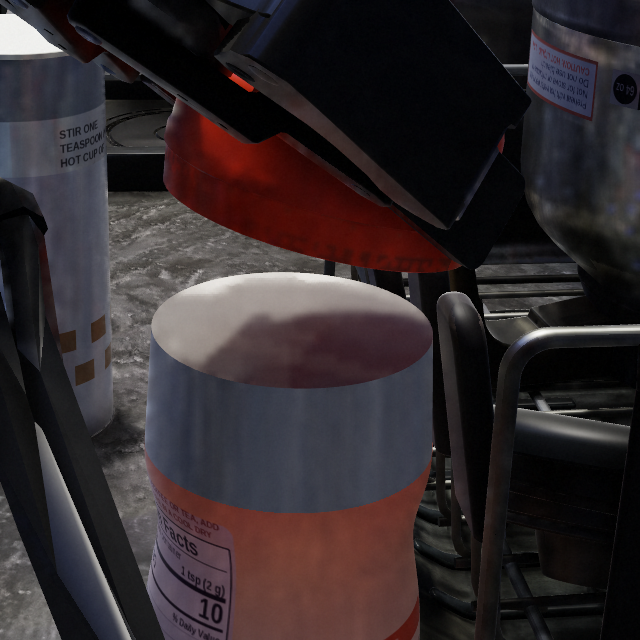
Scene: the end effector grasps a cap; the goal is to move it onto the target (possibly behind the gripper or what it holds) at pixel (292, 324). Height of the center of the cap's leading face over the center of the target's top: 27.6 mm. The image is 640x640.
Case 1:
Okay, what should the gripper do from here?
Tilt the cap's rear end 12° to the left and 5° nearer to the camera, pivoting on its lower end. Shift the cap 0.0047 m to the left. Then guide it straight on.
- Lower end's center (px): (317, 214)
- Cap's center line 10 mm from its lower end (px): (328, 173)
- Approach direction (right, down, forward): [-0.04, 0.91, 0.41]
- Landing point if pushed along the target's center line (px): (313, 325)
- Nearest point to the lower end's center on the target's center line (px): (296, 213)
